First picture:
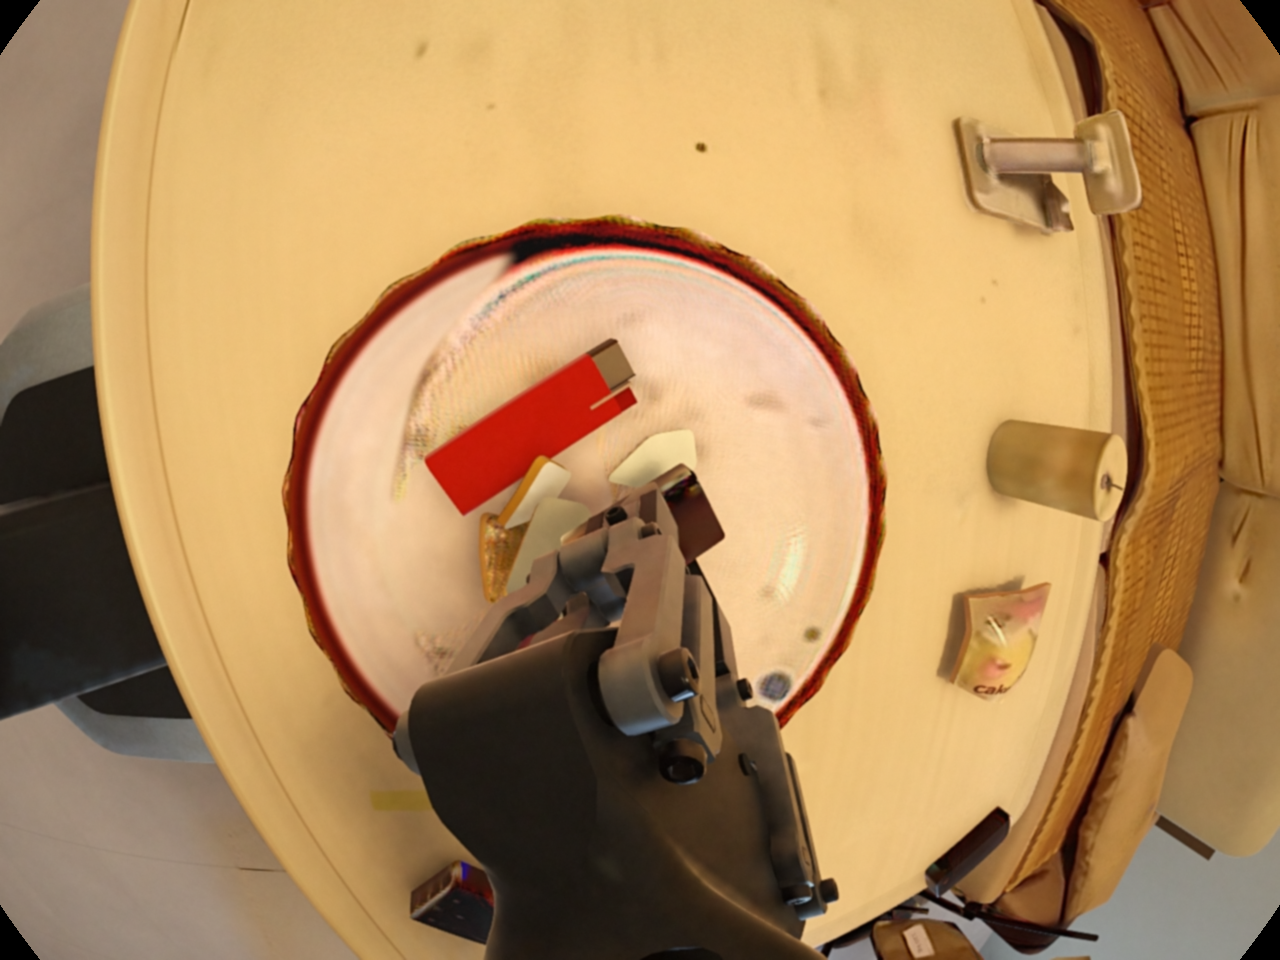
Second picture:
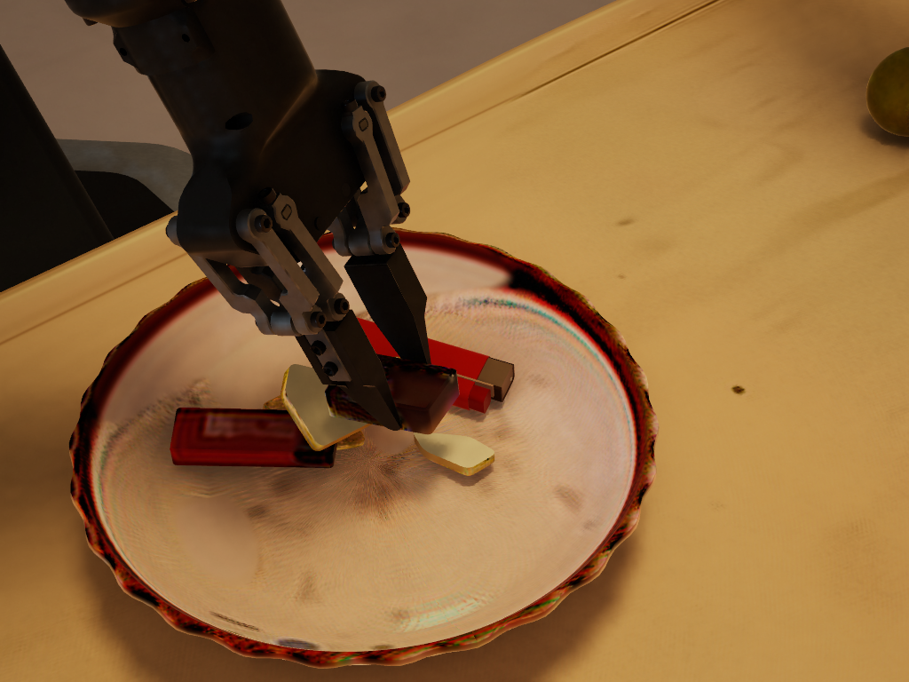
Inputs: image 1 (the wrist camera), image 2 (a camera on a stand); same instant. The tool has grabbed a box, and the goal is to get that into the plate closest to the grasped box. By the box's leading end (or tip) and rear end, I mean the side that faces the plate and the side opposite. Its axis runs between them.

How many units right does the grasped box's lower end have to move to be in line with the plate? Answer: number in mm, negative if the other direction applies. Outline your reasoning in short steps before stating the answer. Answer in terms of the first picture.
Leading end at (642, 532), plate at (623, 554)
Gap along the axis ≈ 3.9 mm
Pushed straight in, it lands at (639, 529)
Its miss has a component of 15.8 px right
Scale that way ≈ 2.84 px/mm
Offset = 15.8 / 2.84 = 5.6 mm
Final answer: -5.6

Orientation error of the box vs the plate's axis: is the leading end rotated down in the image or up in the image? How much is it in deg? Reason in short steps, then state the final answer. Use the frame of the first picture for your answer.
Leading end at (642, 532)
10 mm back along its center line: (647, 543)
If it were straight, that would be at (650, 541)
The difference has a component of 1.4 px down in the image
At about 3.01 px/mm, that's 1.4 / 3.01 = 0.5 mm
Its rear end leans asin(0.5 / 10) = 3° that way, so its leading end points up in the image
Final answer: 3 degrees up

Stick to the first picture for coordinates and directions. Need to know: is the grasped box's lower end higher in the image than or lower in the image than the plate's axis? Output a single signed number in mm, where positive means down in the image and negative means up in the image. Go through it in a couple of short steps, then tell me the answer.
Leading end at (642, 532), plate at (623, 554)
Gap along the axis ≈ 3.9 mm
Pushed straight in, it lands at (639, 529)
Its miss has a component of 23.6 px up in the image
Scale that way ≈ 2.79 px/mm
Offset = 23.6 / 2.79 = 8.5 mm
Final answer: -8.5

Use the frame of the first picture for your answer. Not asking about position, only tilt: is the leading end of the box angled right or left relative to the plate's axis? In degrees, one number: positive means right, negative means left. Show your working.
Leading end at (642, 532)
10 mm back along its center line: (647, 543)
If it were straight, that would be at (650, 541)
The difference has a component of 3.2 px left
At about 3.04 px/mm, that's 3.2 / 3.04 = 1.1 mm
Its rear end leans asin(1.1 / 10) = 6° that way, so its leading end points right
Final answer: 6
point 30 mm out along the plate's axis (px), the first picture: (648, 586)
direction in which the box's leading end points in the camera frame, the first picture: [-0.16, -0.23, 0.96]
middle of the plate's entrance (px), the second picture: (366, 411)
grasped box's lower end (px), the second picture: (391, 403)
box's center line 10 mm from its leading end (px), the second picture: (388, 384)
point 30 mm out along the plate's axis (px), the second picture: (362, 355)
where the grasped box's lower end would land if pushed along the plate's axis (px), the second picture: (392, 410)

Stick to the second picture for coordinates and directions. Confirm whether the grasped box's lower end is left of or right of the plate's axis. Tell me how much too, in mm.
10.1 mm right
